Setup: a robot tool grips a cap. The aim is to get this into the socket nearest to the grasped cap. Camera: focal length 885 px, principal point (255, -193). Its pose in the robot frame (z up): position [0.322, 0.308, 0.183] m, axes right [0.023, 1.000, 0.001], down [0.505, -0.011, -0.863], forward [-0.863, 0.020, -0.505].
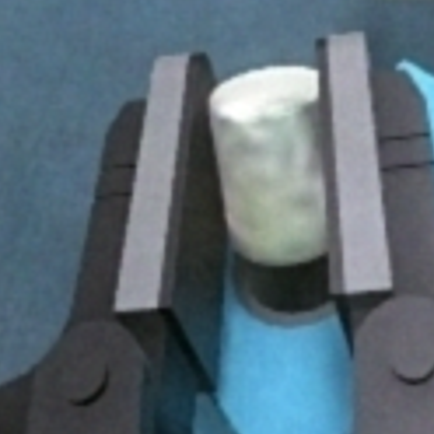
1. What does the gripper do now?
Tilt the cap's rear end 13.8° left and 15.8° closer to the camera, pivoting on its leading end. Then slide it straight in.

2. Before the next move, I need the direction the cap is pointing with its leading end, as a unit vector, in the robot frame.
[0.46, 0.15, -0.87]

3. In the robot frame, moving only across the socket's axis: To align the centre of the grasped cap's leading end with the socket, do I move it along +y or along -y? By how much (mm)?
0.3 mm +y

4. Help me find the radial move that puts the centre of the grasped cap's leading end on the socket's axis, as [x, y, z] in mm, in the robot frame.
[-0.4, 0.3, 0.0]
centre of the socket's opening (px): (304, 255)
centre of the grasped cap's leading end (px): (291, 233)
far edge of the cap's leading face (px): (275, 206)
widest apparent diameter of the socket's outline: 128 px
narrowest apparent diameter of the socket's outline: 100 px
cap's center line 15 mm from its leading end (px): (274, 131)
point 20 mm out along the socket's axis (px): (259, 153)
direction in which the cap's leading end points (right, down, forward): [0.16, 0.99, 0.04]
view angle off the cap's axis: 61.8°
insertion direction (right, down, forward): [0.33, 0.88, 0.35]
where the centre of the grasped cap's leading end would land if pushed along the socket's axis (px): (302, 258)
